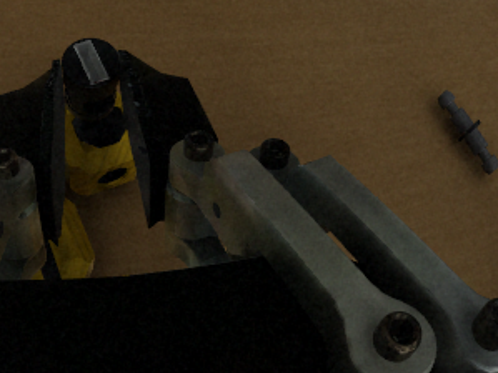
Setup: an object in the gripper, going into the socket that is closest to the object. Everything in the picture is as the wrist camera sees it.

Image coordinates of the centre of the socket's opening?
(100,123)

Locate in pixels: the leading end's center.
(90,100)

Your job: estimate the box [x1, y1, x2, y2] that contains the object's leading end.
[65, 79, 114, 122]

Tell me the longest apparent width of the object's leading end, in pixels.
49

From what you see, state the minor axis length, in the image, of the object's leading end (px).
43

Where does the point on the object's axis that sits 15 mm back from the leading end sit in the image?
(90,78)

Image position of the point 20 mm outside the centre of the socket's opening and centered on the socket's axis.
(102,88)

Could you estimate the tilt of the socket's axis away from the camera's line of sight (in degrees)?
32

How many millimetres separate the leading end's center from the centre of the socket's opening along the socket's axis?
5.7 mm

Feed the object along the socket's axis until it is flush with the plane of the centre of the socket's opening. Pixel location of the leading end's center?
(89,110)

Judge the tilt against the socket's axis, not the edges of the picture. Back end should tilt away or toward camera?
away

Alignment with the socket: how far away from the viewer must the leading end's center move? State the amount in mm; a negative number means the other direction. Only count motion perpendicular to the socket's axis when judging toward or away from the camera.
-5.2

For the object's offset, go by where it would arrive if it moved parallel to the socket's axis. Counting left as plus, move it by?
-3.8 mm
